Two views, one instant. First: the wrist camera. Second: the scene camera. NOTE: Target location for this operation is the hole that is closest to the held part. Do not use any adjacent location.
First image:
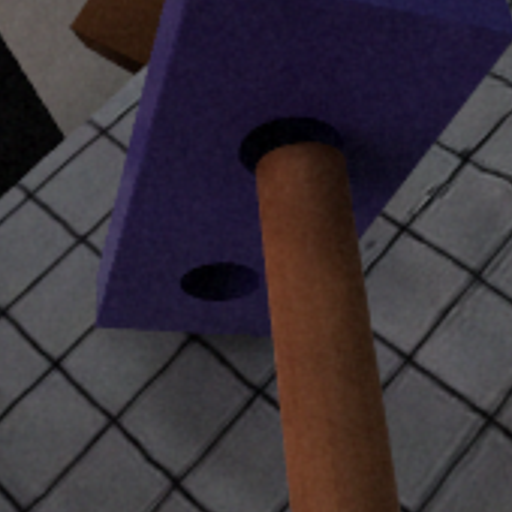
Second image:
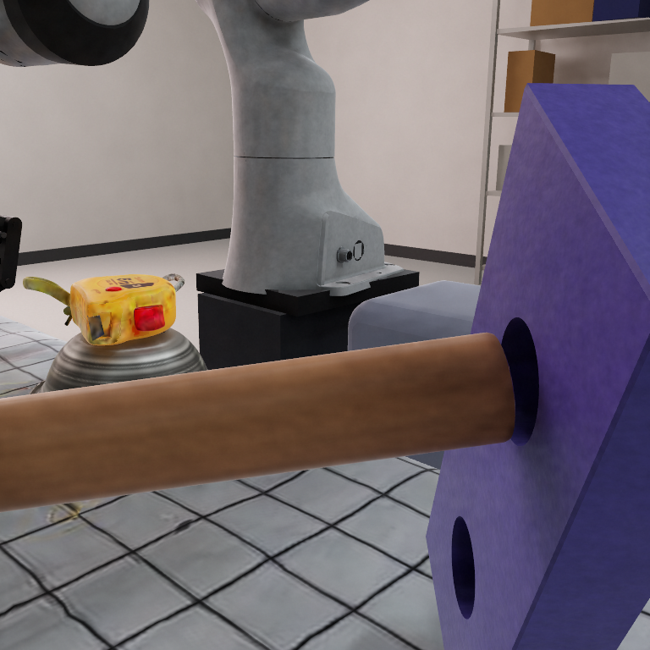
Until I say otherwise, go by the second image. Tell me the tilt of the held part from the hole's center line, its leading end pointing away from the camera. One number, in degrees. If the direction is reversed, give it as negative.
-2.5
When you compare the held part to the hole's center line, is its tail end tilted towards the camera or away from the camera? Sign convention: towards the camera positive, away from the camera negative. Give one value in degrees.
-2.5
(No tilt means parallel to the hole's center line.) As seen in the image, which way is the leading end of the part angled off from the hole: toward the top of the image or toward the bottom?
top
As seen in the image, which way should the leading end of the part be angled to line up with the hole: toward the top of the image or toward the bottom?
bottom
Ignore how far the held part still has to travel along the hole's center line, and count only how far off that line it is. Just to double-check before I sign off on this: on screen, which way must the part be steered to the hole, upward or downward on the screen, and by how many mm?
Upward, 1 mm
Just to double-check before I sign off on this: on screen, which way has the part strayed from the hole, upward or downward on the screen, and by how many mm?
Downward, 1 mm
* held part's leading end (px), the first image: [300, 163]
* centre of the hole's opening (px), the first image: [291, 151]
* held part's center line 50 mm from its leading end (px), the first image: [323, 342]
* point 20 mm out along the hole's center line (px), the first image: [298, 212]
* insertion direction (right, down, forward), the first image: [-0.09, -0.85, 0.51]
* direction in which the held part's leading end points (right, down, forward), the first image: [-0.11, -0.91, 0.39]
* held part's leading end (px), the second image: [500, 386]
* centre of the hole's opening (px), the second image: [516, 381]
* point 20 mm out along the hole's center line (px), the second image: [428, 381]
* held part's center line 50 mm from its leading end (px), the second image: [276, 417]
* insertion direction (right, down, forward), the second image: [1.00, 0.00, 0.05]
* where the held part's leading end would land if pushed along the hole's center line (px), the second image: [519, 386]
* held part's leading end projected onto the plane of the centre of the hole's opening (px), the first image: [298, 150]
